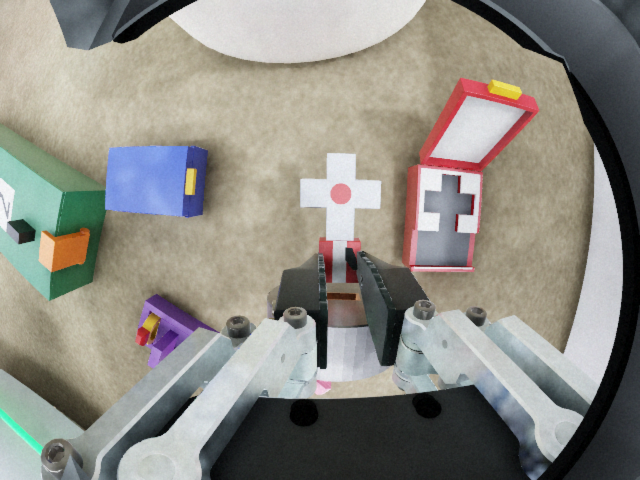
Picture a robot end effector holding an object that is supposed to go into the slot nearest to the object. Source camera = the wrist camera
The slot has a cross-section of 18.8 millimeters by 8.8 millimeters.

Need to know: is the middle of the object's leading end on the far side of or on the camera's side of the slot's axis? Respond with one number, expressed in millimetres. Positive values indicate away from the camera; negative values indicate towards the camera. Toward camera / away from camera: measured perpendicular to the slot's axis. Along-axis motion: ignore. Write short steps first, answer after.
Leading end at (338, 279), slot at (336, 296)
Gap along the axis ≈ 8.1 mm
Pushed straight in, it lands at (337, 296)
Its miss has a component of 0.3 px towards the camera
Scale that way ≈ 0.73 px/mm
Offset = 0.3 / 0.73 = 0.4 mm
Answer: -0.4
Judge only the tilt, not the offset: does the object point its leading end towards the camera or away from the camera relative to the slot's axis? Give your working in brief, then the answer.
If it were straight, the object would be seen about 73° from end-on
It's seen about 68° from end-on
Its back end leans 73 - 68 = 5° towards the camera, so its leading end points away from the camera
Answer: away
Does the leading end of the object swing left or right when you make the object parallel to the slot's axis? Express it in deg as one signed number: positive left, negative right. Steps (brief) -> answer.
Leading end at (338, 279)
50 mm back along its center line: (341, 167)
If it were straight, that would be at (343, 168)
The difference has a component of 2.4 px left
At about 2.33 px/mm, that's 2.4 / 2.33 = 1.0 mm
Its back end leans asin(1.0 / 50) = 1° that way, so its leading end points right
Answer: 1
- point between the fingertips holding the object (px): (338, 257)
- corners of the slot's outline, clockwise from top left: (317, 292), (356, 293), (358, 300), (316, 298)
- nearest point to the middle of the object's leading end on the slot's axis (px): (337, 279)
